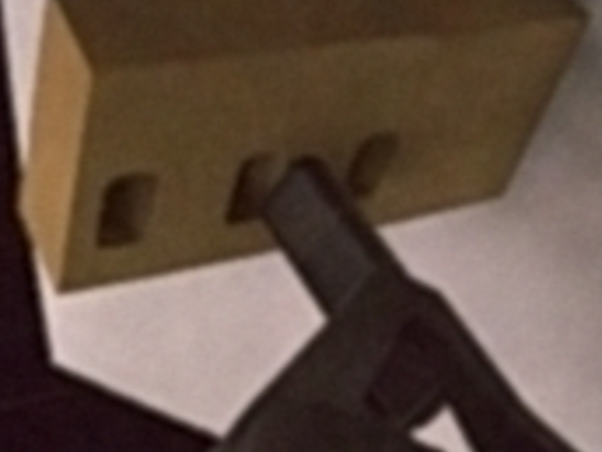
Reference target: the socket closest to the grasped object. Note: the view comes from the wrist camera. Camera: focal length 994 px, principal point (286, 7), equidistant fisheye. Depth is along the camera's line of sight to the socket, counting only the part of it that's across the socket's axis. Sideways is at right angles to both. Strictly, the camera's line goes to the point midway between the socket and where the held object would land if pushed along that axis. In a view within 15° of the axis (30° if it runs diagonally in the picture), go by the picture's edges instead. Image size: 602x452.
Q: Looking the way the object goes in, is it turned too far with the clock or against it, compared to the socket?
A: With it

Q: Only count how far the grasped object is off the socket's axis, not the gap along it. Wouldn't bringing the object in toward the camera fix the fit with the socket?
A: Yes

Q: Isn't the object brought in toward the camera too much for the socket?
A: No

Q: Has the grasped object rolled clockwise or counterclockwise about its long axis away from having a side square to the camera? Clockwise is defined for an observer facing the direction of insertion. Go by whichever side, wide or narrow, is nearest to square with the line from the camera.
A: counterclockwise

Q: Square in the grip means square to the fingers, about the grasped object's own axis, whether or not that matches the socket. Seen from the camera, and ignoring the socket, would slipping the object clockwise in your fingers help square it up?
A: No

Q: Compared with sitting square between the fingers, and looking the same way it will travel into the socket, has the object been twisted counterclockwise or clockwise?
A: clockwise

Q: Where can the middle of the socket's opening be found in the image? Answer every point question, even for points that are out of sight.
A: (255, 189)

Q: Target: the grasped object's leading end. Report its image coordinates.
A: (288, 183)

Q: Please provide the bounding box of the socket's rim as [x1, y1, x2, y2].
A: [224, 150, 286, 226]

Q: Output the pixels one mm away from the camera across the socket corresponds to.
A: 2.8

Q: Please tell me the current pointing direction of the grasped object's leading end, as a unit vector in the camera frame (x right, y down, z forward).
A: [-0.46, -0.57, 0.68]

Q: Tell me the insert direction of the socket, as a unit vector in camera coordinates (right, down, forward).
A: [-0.46, -0.57, 0.68]

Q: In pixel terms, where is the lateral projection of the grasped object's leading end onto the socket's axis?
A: (255, 190)

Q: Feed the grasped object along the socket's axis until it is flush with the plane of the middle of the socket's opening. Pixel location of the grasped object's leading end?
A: (288, 183)
